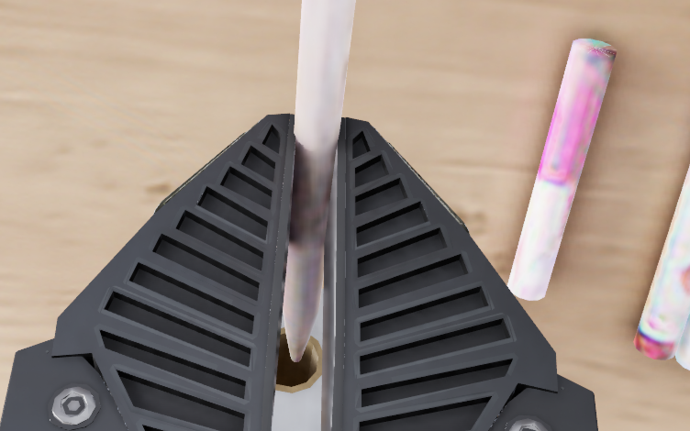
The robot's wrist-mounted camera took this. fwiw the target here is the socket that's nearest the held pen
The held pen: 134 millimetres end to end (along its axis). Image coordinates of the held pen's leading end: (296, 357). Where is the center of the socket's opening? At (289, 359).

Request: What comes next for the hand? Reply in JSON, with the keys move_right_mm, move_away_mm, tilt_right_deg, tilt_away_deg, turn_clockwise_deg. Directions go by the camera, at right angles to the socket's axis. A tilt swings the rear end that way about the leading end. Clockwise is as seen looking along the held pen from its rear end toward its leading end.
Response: {"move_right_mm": -1.3, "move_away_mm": 1.1, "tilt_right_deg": 1, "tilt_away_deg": 0, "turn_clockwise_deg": 0}
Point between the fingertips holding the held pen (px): (311, 186)
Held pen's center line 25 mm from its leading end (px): (301, 296)
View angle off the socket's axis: 25 deg

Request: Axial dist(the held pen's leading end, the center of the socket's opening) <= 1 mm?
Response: No
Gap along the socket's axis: 3.5 mm
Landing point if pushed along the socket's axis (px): (295, 364)
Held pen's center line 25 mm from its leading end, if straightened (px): (303, 296)
